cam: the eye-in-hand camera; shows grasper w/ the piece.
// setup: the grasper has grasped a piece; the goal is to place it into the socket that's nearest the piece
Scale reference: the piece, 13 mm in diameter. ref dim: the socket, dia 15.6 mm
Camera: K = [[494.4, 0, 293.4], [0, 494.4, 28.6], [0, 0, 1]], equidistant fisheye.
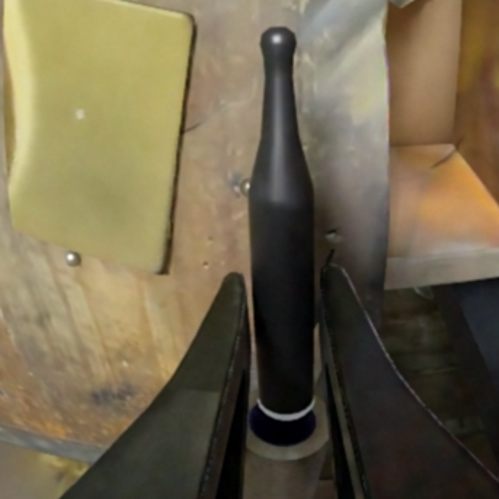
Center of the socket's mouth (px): (282, 420)
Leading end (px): (286, 405)
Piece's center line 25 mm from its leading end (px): (284, 329)
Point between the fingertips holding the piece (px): (284, 286)
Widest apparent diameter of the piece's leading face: 51 px
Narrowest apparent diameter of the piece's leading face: 34 px
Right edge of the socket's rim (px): (313, 423)
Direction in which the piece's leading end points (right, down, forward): [0.01, 1.00, 0.06]
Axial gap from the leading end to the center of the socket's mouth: 11.5 mm
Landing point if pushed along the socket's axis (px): (283, 429)
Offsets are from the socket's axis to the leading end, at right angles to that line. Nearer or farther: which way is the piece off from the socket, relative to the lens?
Nearer
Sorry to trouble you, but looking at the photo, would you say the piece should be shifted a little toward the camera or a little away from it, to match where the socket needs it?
away
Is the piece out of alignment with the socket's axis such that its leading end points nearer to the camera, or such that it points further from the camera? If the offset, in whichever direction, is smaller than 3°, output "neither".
Nearer
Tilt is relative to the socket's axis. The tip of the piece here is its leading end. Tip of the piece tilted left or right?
Right
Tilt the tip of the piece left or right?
Left
